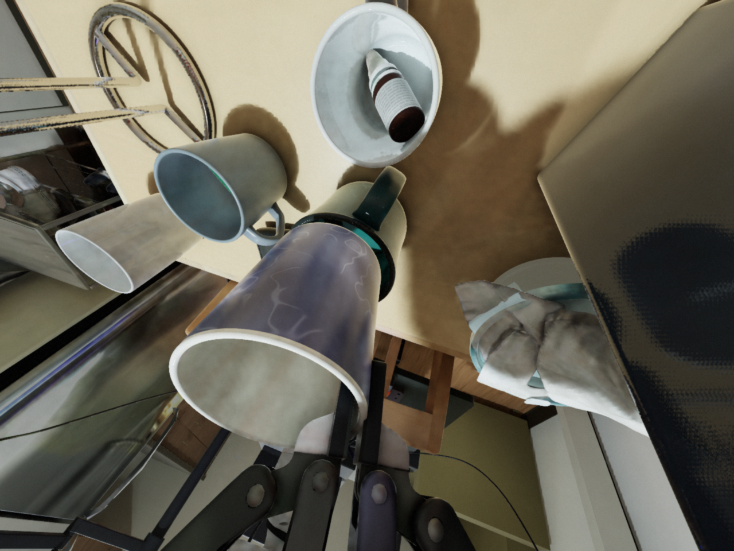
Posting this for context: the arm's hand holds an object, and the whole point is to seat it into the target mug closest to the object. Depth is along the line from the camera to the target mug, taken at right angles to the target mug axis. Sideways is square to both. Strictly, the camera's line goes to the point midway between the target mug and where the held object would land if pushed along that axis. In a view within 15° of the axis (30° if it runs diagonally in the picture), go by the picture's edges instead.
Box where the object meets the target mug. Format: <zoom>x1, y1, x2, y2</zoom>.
<zoom>90, 30, 530, 470</zoom>
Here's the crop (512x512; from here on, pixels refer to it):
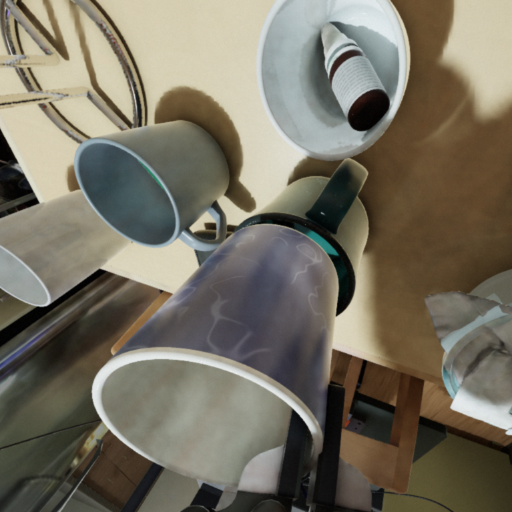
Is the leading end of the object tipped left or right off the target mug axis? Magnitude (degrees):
left, 5°
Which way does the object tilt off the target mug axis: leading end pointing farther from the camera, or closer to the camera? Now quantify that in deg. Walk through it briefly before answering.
If it were straight, the object would be seen about 46° from end-on
It's seen about 37° from end-on
Its rear end leans 46 - 37 = 9° closer to the camera, so its leading end points farther from the camera
So: farther, 9°
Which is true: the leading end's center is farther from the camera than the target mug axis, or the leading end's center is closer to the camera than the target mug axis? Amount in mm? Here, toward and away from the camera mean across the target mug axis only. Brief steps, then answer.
Leading end at (276, 282), target mug at (288, 276)
Gap along the axis ≈ 41.3 mm
Pushed straight in, it lands at (299, 247)
Its miss has a component of 30.4 px closer to the camera
Scale that way ≈ 1.02 px/mm
Offset = 30.4 / 1.02 = 29.8 mm
So: closer, 29.8 mm
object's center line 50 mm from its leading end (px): (249, 342)
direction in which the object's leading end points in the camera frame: [0.12, -0.55, 0.82]
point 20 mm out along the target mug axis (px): (278, 292)
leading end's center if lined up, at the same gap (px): (266, 312)
